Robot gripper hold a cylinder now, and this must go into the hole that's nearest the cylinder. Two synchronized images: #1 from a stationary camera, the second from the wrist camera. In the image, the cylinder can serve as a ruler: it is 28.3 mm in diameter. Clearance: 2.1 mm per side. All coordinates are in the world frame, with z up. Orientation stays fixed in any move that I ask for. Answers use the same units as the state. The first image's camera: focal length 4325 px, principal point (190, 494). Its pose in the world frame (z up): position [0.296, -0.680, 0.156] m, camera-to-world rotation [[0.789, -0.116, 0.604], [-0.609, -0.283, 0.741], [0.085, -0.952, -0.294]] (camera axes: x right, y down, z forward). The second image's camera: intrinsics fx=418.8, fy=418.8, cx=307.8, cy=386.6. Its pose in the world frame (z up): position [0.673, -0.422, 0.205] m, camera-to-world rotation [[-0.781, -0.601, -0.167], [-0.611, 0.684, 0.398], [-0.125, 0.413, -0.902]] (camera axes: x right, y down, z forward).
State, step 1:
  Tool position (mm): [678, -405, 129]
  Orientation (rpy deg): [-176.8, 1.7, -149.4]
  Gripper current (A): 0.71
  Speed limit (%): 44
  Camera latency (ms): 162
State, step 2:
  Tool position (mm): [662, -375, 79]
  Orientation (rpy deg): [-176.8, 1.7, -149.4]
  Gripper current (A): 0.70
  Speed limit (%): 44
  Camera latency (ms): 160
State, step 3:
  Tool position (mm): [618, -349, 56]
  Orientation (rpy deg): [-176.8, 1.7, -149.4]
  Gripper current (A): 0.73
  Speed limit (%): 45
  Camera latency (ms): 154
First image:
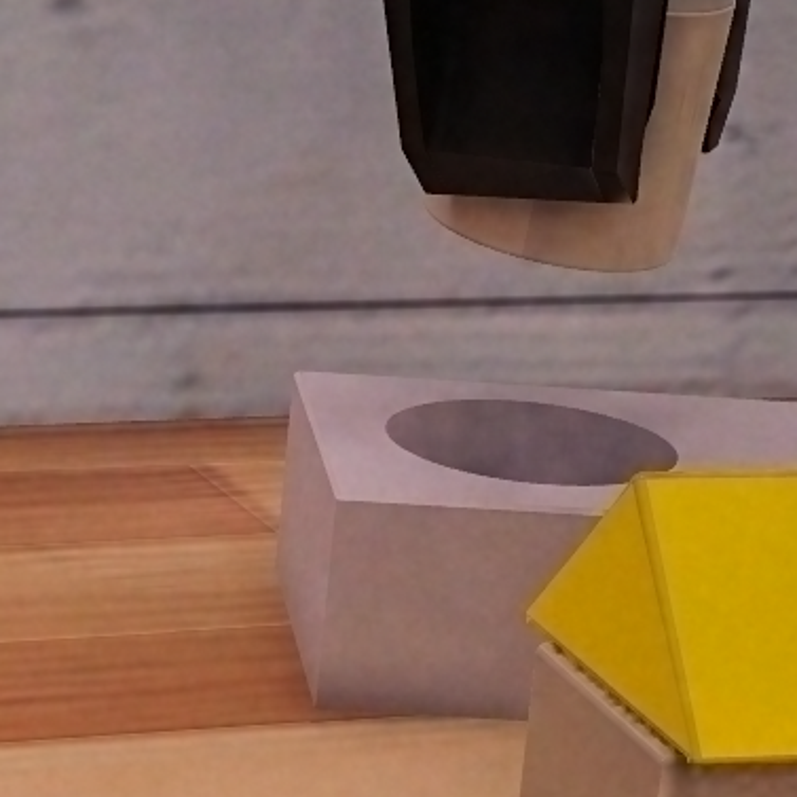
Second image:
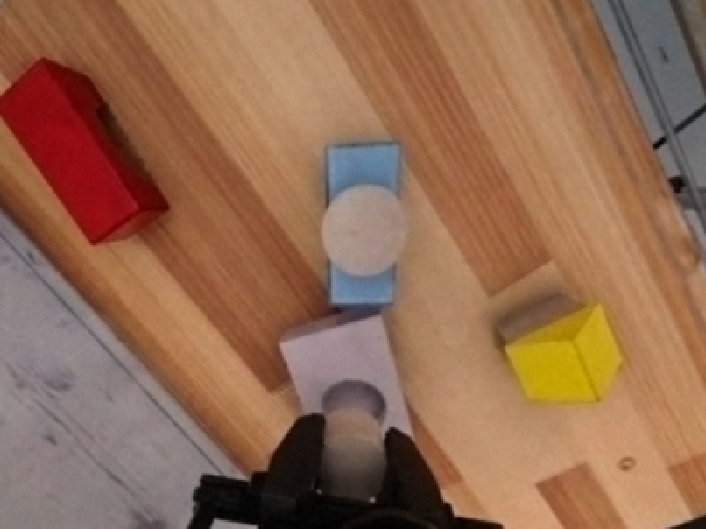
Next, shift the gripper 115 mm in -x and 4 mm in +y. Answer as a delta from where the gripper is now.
[-115, 4, 0]

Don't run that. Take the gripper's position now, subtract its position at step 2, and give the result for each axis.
[-44, 26, -23]

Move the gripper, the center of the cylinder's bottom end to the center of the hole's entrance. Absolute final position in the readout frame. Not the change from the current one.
[618, -350, 32]
